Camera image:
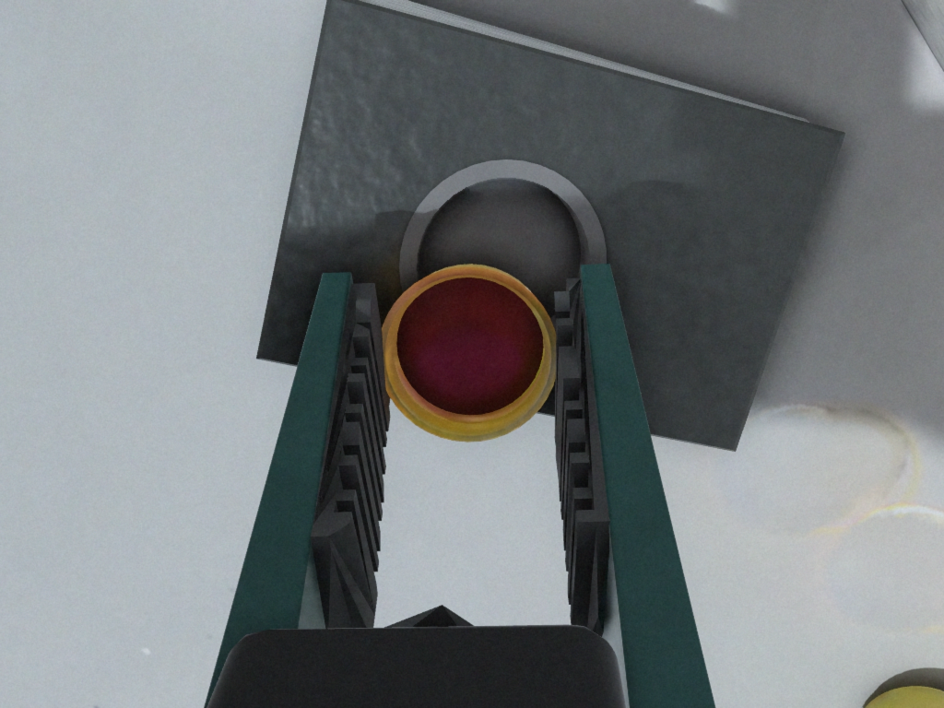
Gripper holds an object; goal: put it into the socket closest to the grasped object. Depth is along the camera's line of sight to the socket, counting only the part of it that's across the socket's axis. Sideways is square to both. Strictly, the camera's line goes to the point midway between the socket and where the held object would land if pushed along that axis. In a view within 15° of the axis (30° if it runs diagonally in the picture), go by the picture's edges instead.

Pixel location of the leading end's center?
[470, 340]

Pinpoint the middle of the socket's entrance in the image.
[504, 266]

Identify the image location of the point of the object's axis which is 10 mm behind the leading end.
[467, 356]

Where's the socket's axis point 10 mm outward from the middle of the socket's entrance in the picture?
[515, 280]

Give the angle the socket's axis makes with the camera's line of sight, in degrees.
15.3

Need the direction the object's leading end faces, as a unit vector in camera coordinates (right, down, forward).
[0.04, -0.25, 0.97]

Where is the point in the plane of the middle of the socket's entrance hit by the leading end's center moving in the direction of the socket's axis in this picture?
[467, 333]

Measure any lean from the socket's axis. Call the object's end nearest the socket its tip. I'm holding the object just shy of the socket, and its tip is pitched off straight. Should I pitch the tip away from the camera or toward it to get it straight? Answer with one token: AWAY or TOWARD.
TOWARD

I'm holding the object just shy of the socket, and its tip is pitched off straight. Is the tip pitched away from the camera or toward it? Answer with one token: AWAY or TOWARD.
AWAY

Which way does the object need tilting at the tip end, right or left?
Left

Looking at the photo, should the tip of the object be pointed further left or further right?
It should be pointed further left.

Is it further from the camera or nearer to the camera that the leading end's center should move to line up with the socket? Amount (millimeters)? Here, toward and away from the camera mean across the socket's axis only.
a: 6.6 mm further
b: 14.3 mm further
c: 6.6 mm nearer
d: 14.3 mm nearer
c

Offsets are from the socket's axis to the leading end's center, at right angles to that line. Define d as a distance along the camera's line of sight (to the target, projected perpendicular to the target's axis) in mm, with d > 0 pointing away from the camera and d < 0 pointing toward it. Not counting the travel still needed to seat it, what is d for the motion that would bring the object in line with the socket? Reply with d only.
-6.6

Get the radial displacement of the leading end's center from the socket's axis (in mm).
12.5
